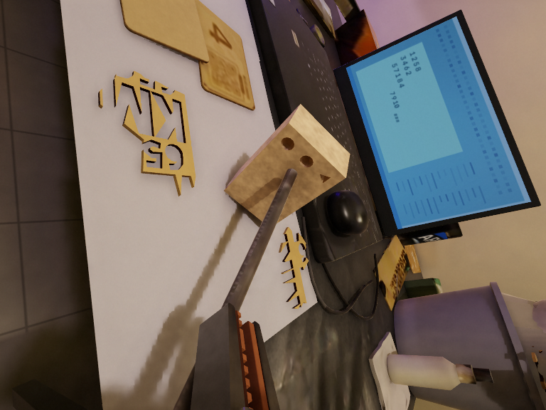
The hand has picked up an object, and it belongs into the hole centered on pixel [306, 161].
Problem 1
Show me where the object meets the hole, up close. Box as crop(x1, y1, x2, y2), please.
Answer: crop(250, 110, 350, 210)
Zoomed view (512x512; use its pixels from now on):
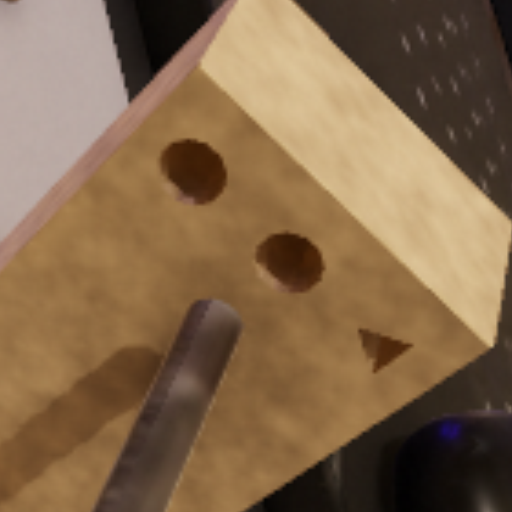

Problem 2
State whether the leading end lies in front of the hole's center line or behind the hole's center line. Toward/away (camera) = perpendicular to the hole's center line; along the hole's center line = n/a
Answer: Behind

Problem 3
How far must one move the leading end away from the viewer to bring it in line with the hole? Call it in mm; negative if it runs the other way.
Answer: -9.8

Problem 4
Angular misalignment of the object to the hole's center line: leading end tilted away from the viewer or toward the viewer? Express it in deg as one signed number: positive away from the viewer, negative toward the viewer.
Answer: -8

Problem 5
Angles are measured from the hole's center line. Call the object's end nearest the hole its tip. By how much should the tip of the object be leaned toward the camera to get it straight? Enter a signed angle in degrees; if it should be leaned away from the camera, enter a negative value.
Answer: -8°

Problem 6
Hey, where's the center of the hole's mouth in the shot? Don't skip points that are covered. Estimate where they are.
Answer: (288, 263)

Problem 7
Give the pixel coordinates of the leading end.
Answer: (214, 322)

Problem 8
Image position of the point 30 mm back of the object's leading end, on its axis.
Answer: (139, 488)

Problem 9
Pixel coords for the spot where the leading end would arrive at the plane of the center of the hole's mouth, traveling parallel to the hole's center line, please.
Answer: (222, 304)

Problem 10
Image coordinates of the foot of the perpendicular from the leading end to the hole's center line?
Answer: (281, 281)

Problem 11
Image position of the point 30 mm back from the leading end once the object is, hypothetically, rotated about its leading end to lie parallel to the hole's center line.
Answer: (150, 467)
